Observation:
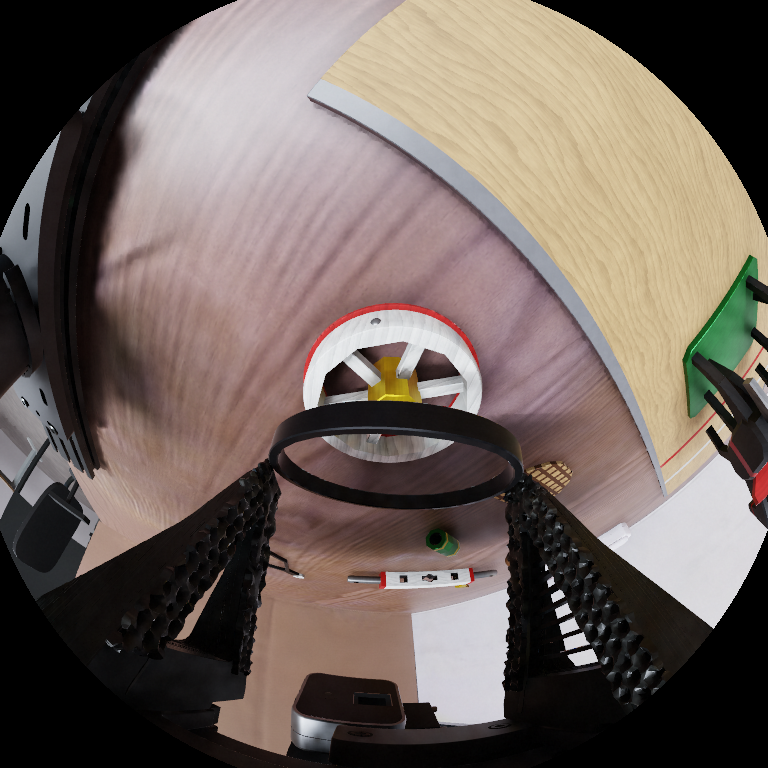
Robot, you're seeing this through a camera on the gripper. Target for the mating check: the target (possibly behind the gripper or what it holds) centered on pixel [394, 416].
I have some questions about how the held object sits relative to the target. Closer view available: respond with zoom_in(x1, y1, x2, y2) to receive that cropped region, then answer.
zoom_in(210, 260, 580, 630)
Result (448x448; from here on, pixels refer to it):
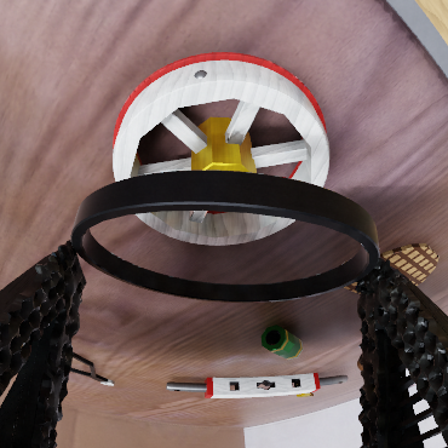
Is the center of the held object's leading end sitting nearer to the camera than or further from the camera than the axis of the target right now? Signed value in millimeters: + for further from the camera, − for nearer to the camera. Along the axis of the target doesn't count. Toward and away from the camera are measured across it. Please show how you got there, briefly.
Leading end at x=224, y=250, target at x=222, y=190
Gap along the axis ≈ 20.9 mm
Pushed straight on, it lands at x=220, y=190
Its miss has a component of 0.6 px further from the camera
Scale that way ≈ 2.5 px/mm
Offset = 0.6 / 2.5 = 0.2 mm
Answer: 0.2
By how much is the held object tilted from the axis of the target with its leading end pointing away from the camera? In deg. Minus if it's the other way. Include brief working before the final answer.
If it were straight, the held object would be seen about 54° from end-on
It's seen about 70° from end-on
Its tail end leans 70 - 54 = 16° further from the camera, so its leading end points nearer to the camera
Answer: -16
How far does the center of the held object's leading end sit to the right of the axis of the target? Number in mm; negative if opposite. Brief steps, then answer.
Leading end at x=224, y=250, target at x=222, y=190
Gap along the axis ≈ 20.9 mm
Pushed straight on, it lands at x=220, y=190
Its miss has a component of 2.0 px to the left
Scale that way ≈ 3.5 px/mm
Offset = 2.0 / 3.5 = 0.6 mm
Answer: -0.6
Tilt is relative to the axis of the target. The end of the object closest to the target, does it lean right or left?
It leans right.
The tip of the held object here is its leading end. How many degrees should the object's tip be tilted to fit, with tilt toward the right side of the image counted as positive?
-7°
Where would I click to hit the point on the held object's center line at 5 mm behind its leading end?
x=223, y=269
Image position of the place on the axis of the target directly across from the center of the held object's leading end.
x=227, y=249
